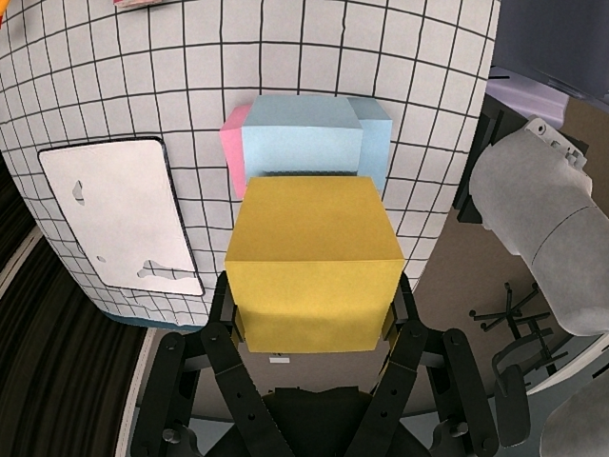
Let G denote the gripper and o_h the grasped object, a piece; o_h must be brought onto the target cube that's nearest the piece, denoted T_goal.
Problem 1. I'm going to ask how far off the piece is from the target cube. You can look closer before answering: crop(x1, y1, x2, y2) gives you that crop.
crop(200, 90, 520, 410)
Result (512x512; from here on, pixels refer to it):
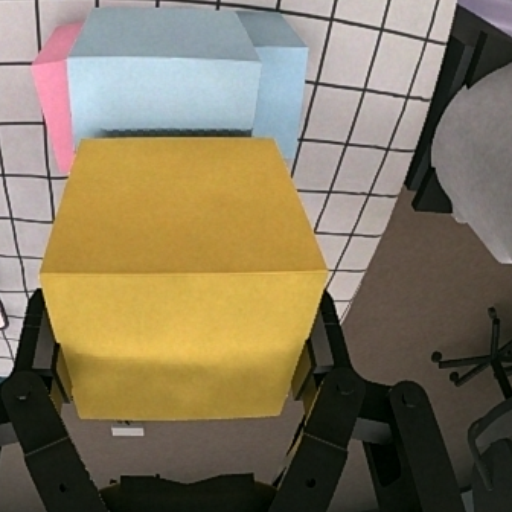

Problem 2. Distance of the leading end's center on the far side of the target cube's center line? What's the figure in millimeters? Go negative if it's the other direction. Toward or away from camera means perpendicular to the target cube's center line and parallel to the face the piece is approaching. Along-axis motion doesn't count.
25.3

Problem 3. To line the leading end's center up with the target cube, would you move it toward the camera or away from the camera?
Toward

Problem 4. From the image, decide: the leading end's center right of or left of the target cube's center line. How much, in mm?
Right, 5.0 mm

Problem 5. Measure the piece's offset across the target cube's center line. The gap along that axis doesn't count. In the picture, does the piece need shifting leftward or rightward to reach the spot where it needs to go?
It needs shifting leftward.

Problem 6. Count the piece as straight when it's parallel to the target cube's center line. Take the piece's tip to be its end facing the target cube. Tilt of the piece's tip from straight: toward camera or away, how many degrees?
Away, 4°

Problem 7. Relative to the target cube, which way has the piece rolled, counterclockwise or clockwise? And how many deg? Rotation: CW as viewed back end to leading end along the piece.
Counterclockwise, 2°
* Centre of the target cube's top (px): (162, 143)
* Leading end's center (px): (177, 215)
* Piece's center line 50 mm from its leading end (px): (180, 310)
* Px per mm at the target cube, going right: 2.6
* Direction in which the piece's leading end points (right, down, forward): [-0.01, -0.60, 0.80]
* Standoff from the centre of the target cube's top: 14.0 mm
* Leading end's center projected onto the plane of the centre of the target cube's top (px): (176, 194)
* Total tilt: 4°
